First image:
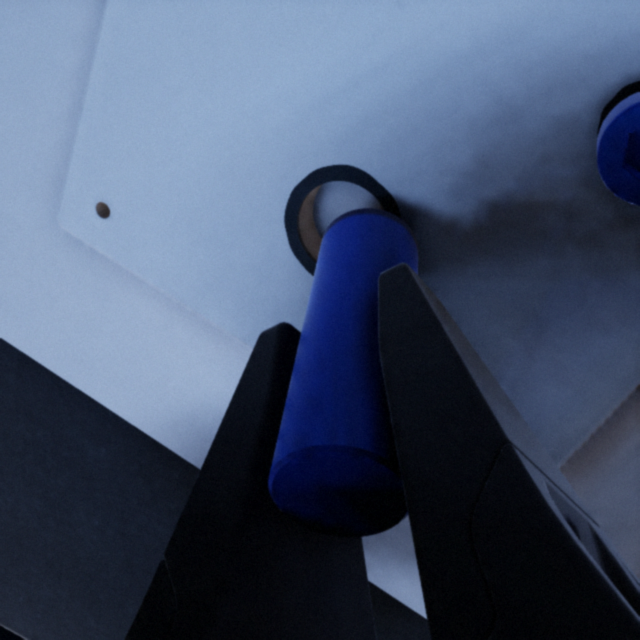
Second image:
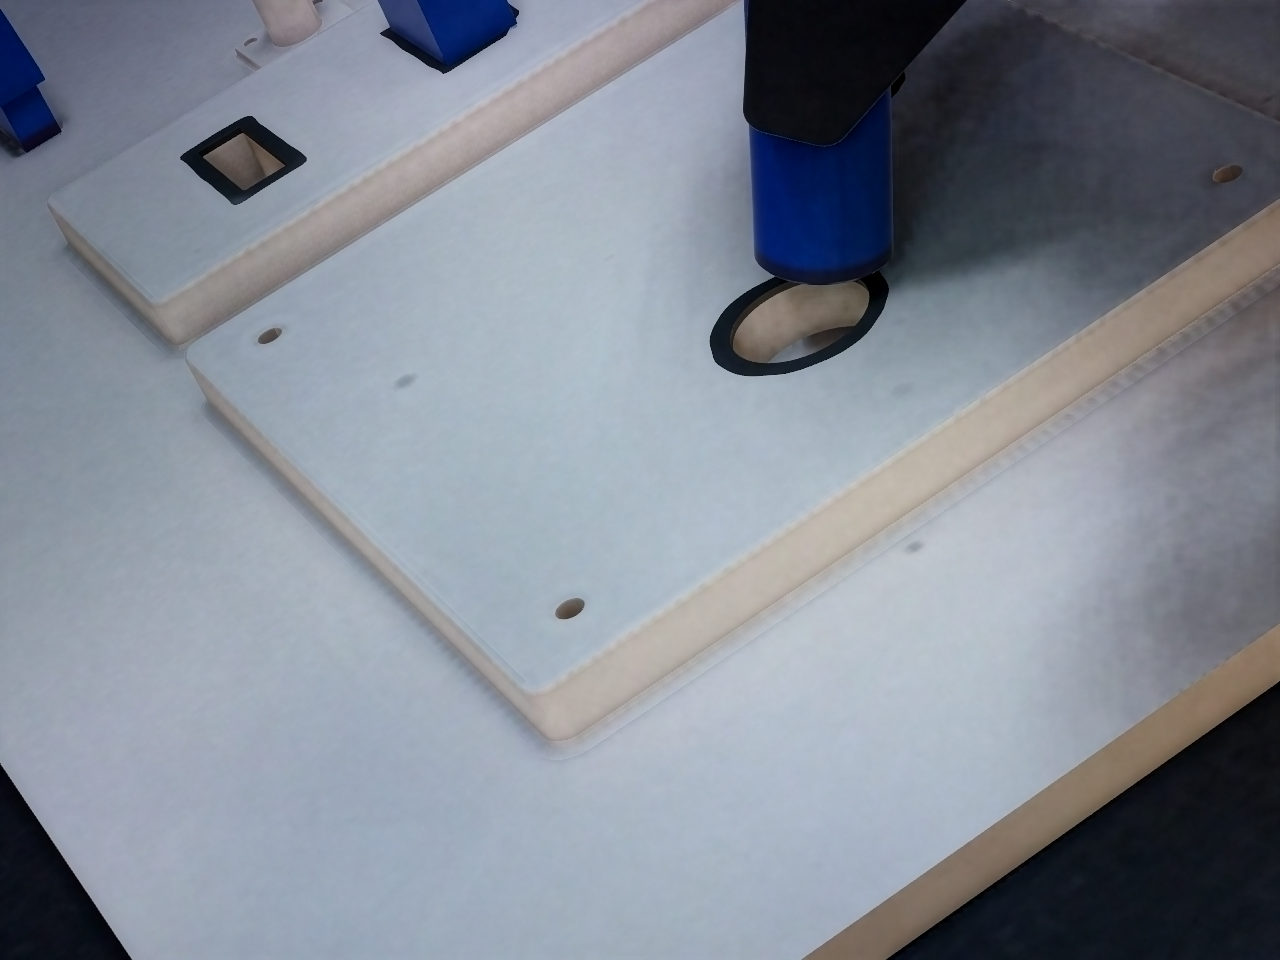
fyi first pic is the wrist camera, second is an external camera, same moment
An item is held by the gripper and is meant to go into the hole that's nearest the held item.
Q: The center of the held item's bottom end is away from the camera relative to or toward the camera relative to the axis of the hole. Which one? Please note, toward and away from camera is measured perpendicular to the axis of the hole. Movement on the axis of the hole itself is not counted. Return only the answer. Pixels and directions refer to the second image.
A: away

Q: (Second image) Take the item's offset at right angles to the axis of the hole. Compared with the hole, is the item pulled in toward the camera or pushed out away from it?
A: Pushed out

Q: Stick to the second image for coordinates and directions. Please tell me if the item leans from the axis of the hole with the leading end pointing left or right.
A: left
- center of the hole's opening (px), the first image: (342, 229)
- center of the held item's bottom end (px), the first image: (369, 249)
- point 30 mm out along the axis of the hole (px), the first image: (271, 295)
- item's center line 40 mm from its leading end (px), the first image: (346, 428)
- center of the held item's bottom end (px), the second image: (823, 253)
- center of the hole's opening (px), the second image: (799, 317)
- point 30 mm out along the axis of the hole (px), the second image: (708, 103)
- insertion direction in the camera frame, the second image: [0.36, 0.76, 0.53]
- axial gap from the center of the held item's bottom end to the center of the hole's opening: 4.5 mm
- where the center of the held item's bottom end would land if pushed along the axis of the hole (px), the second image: (836, 284)
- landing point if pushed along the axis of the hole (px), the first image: (376, 240)

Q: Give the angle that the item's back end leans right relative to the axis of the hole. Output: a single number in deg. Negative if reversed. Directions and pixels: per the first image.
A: 13

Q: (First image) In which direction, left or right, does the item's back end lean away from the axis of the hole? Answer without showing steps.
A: right

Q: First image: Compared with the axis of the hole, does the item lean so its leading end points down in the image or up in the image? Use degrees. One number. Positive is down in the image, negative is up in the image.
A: -13

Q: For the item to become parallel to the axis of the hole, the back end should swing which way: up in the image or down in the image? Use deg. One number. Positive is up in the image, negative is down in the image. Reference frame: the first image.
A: 13

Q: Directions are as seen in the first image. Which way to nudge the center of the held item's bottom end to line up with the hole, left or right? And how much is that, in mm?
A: left, 6.4 mm

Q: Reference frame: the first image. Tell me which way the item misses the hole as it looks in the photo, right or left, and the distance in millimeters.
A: Right, 6.4 millimeters
